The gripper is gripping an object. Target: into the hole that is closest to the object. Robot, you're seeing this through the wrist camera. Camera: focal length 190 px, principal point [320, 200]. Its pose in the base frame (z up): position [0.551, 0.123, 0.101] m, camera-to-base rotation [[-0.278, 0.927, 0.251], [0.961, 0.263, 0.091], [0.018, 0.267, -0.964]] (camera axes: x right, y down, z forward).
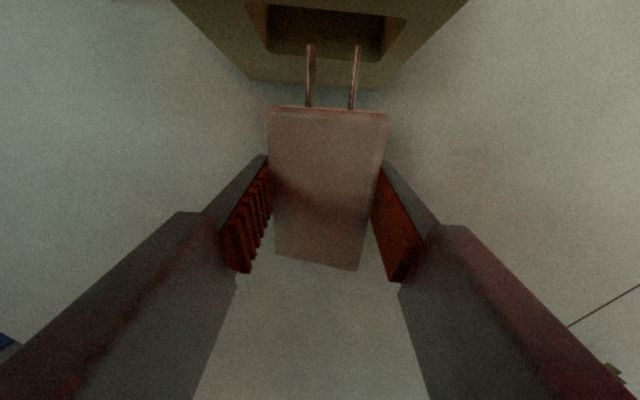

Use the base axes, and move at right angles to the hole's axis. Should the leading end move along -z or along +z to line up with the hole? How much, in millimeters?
0 mm
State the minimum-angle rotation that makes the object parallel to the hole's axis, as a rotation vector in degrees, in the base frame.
[3, -12, -1]
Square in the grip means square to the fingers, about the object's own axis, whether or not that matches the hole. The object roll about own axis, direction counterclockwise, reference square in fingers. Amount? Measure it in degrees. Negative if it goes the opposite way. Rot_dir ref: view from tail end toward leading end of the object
12
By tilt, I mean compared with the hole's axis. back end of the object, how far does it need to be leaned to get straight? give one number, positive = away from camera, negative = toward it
-12°
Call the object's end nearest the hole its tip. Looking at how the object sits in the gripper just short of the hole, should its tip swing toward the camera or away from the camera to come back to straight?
Its tip should swing 12° away from the camera.
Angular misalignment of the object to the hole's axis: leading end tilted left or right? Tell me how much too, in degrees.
left, 1°
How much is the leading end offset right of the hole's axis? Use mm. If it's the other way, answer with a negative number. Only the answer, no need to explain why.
3
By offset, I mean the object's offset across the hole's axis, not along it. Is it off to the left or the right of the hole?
right
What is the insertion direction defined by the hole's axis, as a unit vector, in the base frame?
[-0.98, -0.20, 0.00]
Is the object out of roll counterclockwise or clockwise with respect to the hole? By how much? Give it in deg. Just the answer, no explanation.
counterclockwise, 13°
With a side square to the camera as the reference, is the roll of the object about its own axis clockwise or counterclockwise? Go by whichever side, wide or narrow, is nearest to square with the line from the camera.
counterclockwise
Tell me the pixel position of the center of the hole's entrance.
[324, 39]
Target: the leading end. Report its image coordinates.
[334, 46]
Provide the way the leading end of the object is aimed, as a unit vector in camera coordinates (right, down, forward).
[0.06, -0.88, -0.47]
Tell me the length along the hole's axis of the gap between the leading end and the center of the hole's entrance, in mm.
1 mm
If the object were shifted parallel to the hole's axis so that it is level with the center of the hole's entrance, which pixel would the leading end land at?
[335, 40]
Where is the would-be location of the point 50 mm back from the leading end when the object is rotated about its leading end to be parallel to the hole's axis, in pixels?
[320, 221]
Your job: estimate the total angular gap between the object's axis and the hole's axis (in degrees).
12°
